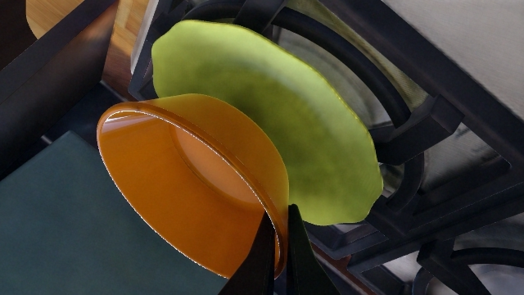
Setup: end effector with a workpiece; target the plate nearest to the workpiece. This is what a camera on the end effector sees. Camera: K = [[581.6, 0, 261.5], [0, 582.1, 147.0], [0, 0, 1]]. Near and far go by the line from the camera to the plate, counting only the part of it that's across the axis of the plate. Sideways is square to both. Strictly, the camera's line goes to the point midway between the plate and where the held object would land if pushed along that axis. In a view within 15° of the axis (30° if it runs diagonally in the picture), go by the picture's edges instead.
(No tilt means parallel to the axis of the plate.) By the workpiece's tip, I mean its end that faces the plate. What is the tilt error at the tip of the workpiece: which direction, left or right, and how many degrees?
Right, 2°

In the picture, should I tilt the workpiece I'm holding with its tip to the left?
Yes

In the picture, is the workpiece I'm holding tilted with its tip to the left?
No

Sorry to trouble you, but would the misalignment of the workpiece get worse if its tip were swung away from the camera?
Yes

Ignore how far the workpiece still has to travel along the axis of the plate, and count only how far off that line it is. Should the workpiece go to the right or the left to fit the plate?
It should go to the right.

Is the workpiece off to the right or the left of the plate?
It's off to the left.

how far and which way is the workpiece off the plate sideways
3.6 mm left

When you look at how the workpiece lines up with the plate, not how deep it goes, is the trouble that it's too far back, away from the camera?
Yes

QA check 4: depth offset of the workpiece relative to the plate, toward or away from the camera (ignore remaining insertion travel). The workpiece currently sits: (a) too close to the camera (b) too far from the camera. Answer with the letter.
b

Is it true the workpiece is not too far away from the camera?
No
